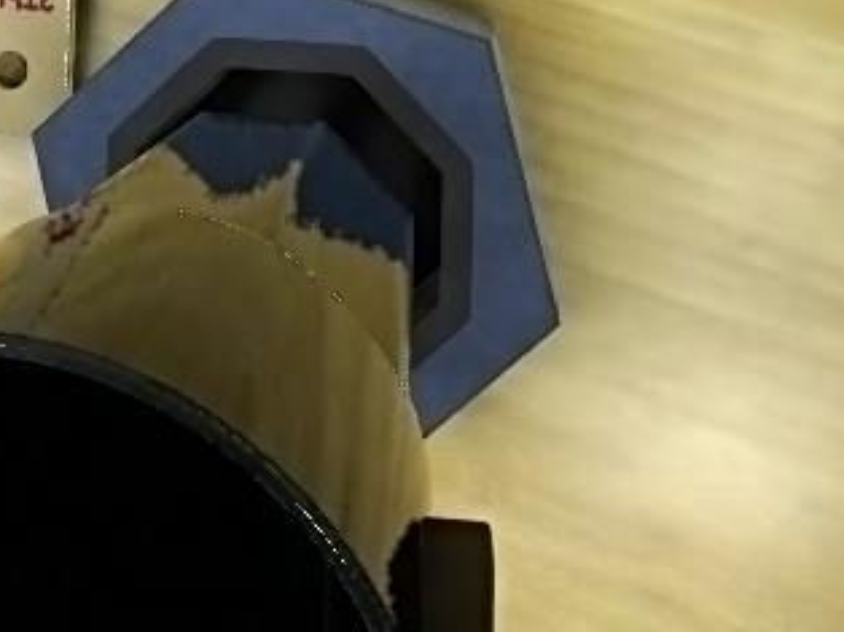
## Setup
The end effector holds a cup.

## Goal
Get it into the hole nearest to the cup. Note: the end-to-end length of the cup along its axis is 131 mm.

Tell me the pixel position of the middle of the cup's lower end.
(262, 259)
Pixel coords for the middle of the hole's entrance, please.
(283, 225)
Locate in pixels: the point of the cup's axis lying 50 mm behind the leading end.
(198, 379)
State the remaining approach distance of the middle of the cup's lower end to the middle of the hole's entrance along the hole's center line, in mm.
Hard to tell from nearly end-on: about 9 to 40 mm. A look from the side would help.
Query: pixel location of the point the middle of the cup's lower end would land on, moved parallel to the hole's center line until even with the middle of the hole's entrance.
(286, 224)
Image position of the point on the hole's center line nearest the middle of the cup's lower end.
(259, 259)
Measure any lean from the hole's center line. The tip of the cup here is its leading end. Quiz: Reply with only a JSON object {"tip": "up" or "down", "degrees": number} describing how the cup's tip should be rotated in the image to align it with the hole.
{"tip": "down", "degrees": 7}
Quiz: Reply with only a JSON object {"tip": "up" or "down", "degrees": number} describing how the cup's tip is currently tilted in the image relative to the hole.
{"tip": "up", "degrees": 7}
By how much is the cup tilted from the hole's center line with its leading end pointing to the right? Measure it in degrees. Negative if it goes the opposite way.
+2
